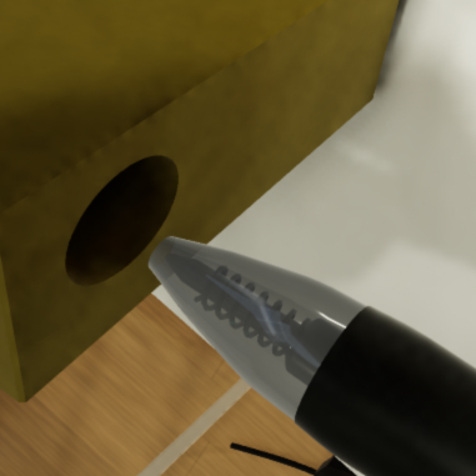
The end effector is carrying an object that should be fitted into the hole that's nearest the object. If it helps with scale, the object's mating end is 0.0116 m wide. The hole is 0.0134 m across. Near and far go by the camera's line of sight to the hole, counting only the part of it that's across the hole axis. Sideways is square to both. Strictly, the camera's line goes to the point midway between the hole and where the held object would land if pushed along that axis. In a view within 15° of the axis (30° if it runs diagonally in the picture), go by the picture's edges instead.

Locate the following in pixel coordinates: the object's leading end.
[161, 252]
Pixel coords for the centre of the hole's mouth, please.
[125, 220]
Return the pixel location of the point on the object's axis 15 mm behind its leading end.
[305, 345]
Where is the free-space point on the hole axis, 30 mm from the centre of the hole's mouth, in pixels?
[406, 405]
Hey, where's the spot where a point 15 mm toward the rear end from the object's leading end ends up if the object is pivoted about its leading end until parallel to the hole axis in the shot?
[304, 346]
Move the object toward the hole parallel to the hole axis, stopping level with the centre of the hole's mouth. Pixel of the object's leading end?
[112, 219]
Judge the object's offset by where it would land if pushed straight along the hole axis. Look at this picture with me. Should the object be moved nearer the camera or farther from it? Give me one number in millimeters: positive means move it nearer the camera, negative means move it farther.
-2 mm
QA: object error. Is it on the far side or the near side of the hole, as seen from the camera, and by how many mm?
Near side, 2 mm
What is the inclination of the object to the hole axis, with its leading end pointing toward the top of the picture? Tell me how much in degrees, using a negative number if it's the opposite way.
-0.5
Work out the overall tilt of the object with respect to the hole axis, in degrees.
1.3
